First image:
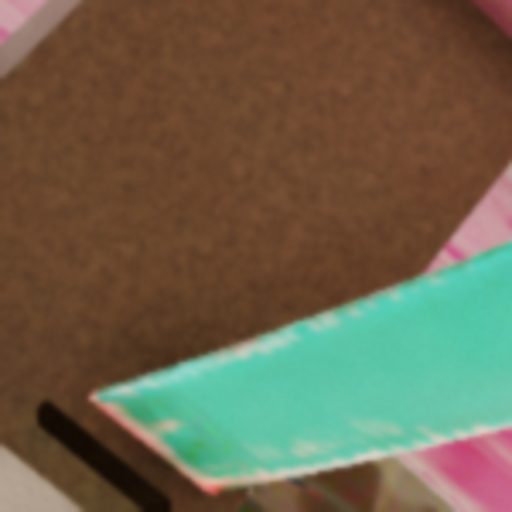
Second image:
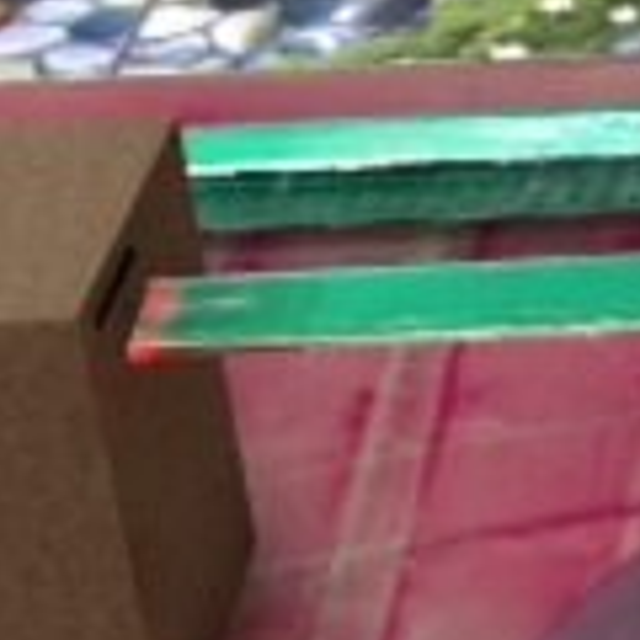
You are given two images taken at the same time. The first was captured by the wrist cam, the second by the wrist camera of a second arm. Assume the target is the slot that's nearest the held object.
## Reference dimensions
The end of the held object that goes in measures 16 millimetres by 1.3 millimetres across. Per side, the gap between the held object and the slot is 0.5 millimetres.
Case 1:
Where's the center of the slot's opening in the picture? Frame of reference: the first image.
[105, 463]
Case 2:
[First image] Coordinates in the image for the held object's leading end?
[152, 443]
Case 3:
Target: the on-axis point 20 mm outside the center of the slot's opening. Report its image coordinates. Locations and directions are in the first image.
[180, 450]
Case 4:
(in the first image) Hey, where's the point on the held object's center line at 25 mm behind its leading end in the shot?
[243, 408]
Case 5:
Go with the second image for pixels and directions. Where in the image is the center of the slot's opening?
[115, 285]
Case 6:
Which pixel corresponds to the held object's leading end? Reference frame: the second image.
[138, 318]
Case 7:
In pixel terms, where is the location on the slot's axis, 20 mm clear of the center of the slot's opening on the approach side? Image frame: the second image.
[291, 277]
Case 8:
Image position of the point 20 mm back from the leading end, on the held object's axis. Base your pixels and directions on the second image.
[317, 308]
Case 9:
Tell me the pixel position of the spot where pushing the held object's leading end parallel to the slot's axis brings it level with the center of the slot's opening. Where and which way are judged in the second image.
[116, 319]
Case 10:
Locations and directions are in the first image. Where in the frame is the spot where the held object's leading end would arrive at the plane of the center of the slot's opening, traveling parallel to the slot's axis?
[143, 444]
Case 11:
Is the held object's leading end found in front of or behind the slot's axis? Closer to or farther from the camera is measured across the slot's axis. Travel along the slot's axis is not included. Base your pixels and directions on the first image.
Behind
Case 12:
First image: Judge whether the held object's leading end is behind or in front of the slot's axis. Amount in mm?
3.7 mm behind
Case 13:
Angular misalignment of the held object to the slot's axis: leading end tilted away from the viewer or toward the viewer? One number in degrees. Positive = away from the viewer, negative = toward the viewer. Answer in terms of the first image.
1
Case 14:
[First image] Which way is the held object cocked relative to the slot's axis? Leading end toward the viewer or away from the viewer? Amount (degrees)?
1 degree away
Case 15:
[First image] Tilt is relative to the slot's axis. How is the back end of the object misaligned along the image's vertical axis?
Tilted up
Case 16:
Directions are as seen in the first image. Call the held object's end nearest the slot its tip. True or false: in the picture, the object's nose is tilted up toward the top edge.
False
